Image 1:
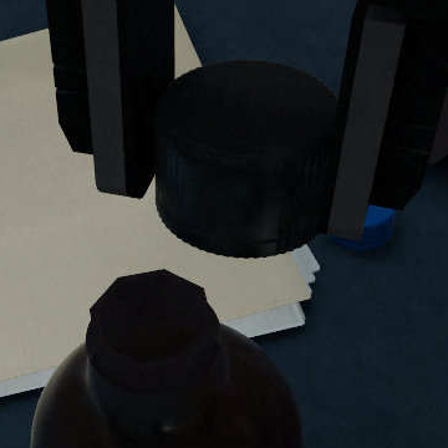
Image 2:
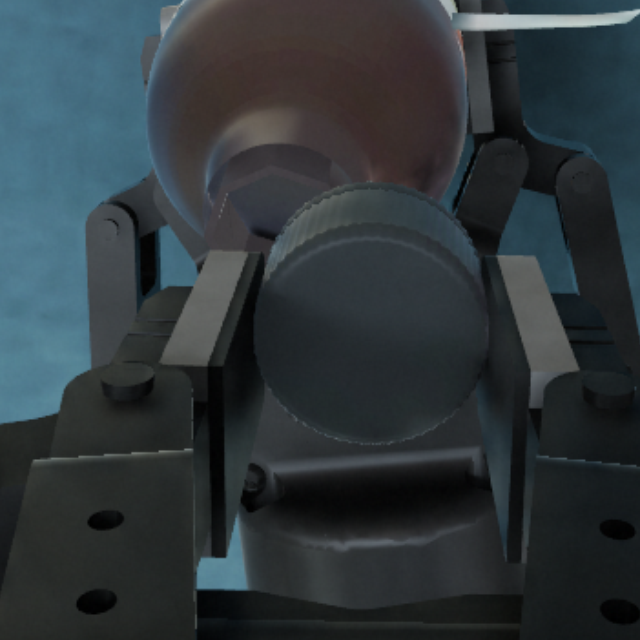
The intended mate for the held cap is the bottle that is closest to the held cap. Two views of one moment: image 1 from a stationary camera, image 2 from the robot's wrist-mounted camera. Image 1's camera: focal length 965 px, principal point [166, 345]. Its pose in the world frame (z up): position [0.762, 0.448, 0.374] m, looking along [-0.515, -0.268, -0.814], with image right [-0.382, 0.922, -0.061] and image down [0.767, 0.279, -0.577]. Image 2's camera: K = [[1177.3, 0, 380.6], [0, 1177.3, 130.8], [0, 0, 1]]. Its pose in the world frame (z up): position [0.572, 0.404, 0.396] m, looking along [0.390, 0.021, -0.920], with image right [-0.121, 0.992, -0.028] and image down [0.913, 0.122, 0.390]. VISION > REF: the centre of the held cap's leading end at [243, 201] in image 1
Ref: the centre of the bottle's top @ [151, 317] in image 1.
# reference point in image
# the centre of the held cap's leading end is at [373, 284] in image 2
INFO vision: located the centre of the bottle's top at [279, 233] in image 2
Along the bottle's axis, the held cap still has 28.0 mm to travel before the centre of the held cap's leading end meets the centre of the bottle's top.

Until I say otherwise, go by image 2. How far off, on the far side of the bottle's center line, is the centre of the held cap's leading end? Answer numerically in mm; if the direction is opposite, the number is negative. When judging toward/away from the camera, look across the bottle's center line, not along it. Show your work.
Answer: Image 2: leading end at [373, 284], bottle at [279, 233]
Image 1: leading end at [243, 201], bottle at [151, 317]
Let g be the gap along the axis, d the offset away from image 2's camera, and s the offset to the right in image 2
s ≈ 15.0 mm
In image 2 it looks 3.9 mm out along the axis: 0.48 g + 0.87 d - 0.07 s = 3.9
In image 1 it looks 17.5 mm out along the axis: 0.61 g - 0.69 d - 0.4 s = 17.5
Solving: g = 27.7 mm, d = -9.6 mm
So: -9.6
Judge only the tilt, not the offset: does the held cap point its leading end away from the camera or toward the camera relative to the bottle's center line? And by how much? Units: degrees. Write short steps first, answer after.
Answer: Leading end at [373, 284]
10 mm back along its center line: [372, 312]
If it were straight, that would be at [371, 323]
The difference has a component of 10.6 px toward the camera
At about 6.62 px/mm, that's 10.6 / 6.62 = 1.6 mm
Its rear end leans asin(1.6 / 10) = 9° that way, so its leading end points away from the camera
So: away, 9°
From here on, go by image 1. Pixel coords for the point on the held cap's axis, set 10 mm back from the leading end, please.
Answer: [246, 152]
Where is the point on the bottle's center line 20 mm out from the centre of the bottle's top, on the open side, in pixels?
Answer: [143, 248]
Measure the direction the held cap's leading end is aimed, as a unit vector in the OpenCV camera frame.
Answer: [0.00, 0.69, 0.72]
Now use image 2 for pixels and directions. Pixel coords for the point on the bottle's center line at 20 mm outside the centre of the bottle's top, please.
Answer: [264, 297]
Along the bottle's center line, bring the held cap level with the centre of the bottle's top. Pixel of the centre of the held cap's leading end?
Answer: [379, 194]
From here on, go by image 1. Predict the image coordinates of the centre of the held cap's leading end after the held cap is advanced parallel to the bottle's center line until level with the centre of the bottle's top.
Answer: [242, 302]
